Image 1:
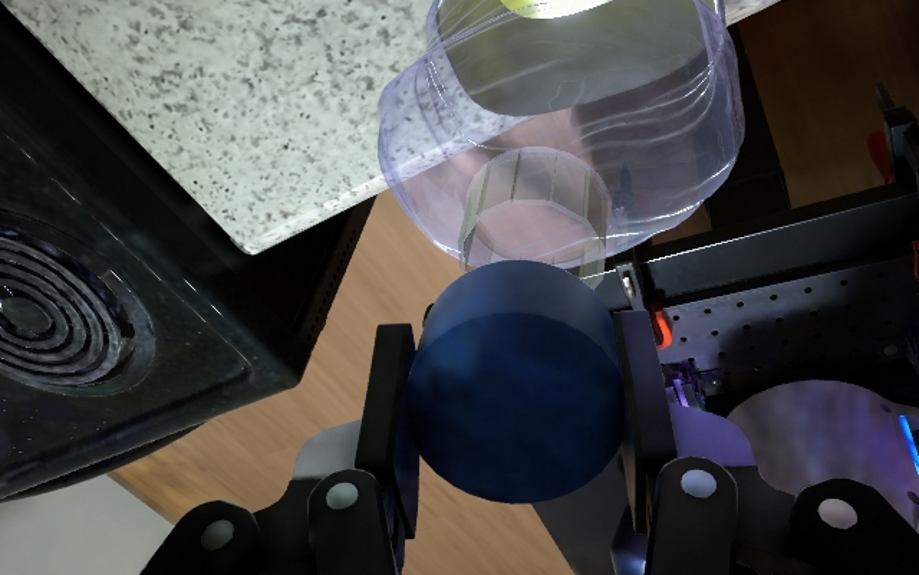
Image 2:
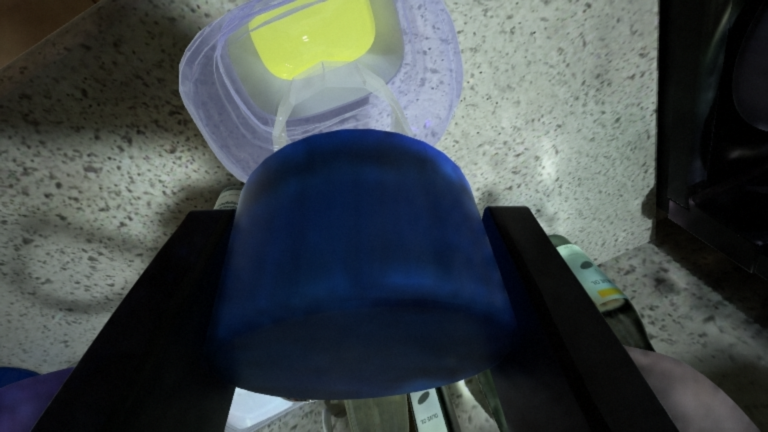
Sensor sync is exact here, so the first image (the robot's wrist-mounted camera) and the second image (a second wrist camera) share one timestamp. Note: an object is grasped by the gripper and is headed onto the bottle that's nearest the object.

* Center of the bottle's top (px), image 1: [530, 259]
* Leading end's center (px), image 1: [519, 347]
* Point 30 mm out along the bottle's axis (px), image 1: [518, 347]
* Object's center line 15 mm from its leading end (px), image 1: [517, 384]
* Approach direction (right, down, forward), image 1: [0.15, -0.65, 0.74]
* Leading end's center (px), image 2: [358, 217]
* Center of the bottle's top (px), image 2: [345, 153]
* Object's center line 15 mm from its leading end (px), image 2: [362, 291]
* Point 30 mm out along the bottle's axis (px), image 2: [359, 220]
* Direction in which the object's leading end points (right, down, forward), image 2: [-0.08, -0.78, 0.62]
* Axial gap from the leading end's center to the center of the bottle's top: 29.5 mm
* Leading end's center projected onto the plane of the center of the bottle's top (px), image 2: [345, 152]
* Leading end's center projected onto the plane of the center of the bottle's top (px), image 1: [530, 260]
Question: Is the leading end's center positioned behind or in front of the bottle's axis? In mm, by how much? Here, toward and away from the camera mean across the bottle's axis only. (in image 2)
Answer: In front, 0.3 mm
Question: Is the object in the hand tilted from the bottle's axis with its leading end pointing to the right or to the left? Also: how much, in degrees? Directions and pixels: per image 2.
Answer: Right, 7°
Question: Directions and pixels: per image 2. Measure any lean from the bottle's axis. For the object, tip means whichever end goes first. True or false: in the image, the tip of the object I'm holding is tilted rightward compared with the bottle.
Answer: True
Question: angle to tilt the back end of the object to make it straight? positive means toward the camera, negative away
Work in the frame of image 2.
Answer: +15°
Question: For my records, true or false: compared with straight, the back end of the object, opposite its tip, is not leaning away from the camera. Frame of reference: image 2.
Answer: False
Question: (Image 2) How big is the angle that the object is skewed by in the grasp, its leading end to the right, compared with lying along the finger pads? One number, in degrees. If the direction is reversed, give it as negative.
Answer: -2
